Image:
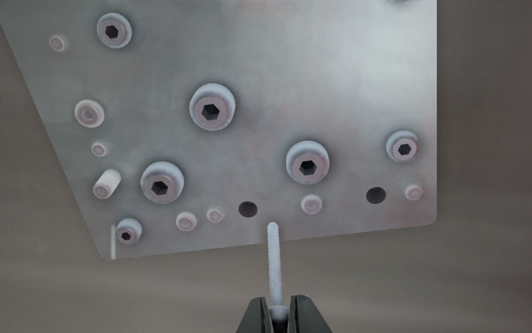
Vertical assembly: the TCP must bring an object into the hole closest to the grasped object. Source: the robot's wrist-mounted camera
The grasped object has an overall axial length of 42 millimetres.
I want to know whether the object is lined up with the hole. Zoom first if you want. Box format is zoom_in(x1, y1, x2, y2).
zoom_in(200, 200, 330, 330)
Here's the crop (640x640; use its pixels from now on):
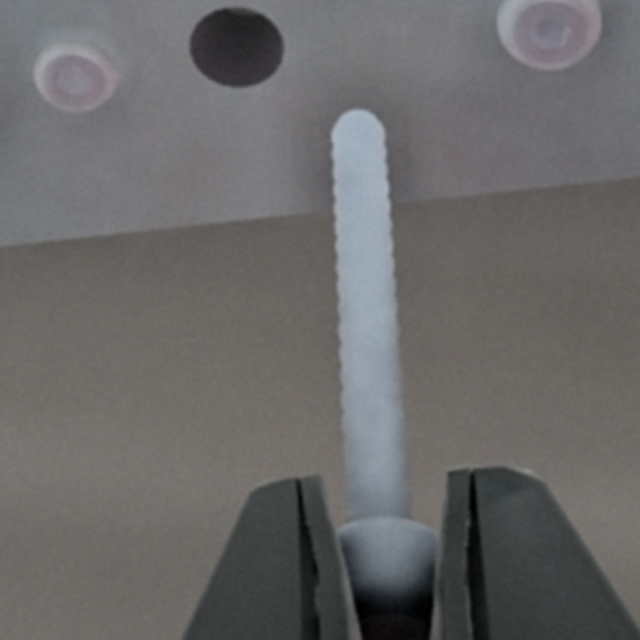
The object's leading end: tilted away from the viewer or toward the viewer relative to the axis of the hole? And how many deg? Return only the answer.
Away, 1°
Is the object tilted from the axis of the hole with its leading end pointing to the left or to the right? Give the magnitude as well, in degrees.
Left, 3°
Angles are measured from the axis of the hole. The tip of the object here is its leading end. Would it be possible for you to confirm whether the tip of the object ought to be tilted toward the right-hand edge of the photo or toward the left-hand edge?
It ought to be tilted toward the right-hand edge.
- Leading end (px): (357, 127)
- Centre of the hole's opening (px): (236, 47)
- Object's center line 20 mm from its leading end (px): (369, 336)
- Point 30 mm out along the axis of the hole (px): (194, 354)
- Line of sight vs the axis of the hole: 33°
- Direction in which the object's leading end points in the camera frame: [-0.02, -0.44, 0.90]
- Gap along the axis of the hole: 8.4 mm
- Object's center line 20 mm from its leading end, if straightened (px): (348, 342)
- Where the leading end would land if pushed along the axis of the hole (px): (361, 53)
